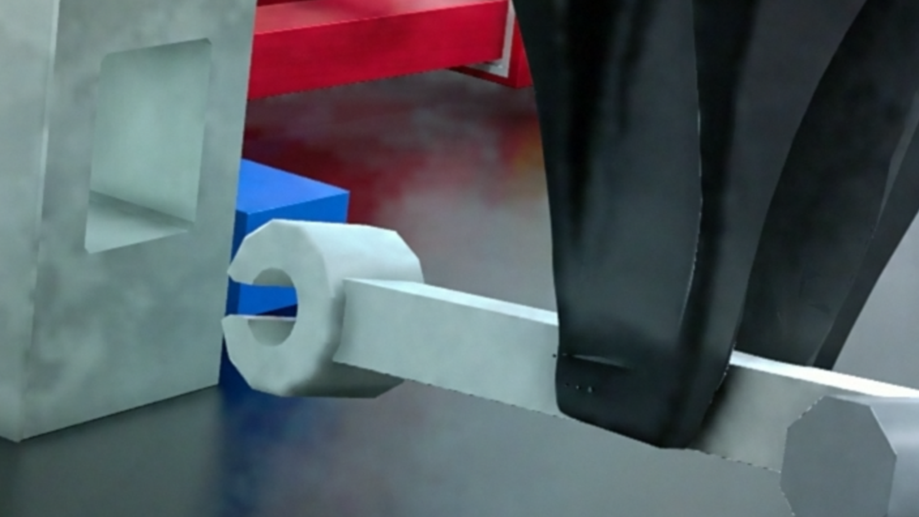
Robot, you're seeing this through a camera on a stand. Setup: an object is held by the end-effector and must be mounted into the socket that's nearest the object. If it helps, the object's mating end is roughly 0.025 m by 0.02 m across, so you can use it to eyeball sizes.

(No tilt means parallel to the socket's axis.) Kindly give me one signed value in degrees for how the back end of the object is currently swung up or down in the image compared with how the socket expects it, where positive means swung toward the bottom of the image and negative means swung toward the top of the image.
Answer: -3°
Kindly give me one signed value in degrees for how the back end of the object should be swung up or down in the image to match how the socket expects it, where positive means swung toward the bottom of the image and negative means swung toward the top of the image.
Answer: +3°
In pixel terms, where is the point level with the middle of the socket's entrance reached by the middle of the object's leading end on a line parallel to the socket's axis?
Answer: (158,260)
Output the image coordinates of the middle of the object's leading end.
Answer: (272,297)
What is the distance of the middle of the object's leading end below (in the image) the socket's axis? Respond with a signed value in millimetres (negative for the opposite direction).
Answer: 16.4
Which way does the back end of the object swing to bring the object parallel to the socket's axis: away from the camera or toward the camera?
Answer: Away
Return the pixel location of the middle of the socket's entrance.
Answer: (149,144)
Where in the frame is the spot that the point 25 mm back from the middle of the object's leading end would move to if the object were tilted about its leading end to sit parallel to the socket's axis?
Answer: (405,341)
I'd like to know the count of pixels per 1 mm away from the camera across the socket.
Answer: 4.1
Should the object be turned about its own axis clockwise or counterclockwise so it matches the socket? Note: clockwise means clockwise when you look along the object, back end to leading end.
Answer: Counterclockwise
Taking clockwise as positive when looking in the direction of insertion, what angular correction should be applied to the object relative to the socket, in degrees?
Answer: -9°
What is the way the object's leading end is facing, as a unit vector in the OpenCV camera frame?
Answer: [-0.63, -0.15, 0.76]
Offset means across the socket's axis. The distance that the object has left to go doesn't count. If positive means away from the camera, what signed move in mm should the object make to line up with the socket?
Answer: -10.8 mm
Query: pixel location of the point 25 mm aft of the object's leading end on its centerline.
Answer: (381,323)
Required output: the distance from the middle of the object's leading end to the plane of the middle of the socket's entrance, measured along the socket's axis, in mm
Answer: 22.5
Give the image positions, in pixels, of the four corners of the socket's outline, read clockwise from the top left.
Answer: (101,54), (212,36), (194,230), (83,254)
